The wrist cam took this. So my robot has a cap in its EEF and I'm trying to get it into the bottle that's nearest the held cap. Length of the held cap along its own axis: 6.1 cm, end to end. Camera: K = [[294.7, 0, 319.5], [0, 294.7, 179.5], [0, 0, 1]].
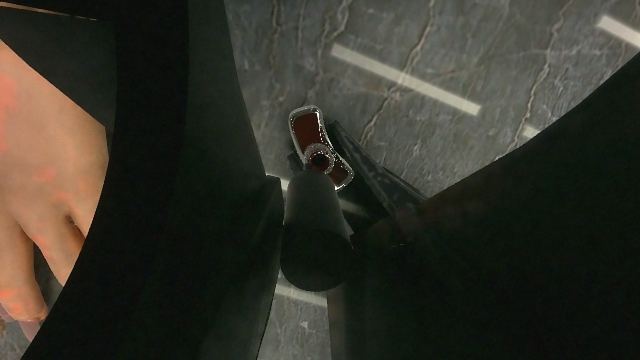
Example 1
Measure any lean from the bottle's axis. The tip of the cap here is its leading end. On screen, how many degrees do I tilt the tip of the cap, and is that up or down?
3°, down
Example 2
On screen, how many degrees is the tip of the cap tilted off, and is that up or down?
3°, up
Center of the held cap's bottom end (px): (308, 166)
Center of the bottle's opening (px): (319, 163)
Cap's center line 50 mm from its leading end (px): (314, 233)
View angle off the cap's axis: 19°
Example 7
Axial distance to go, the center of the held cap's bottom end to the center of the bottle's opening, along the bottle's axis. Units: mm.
Hard to tell when looking along the axis: probably 0 to 9 mm. A side view would settle it.
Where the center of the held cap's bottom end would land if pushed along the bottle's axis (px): (308, 164)
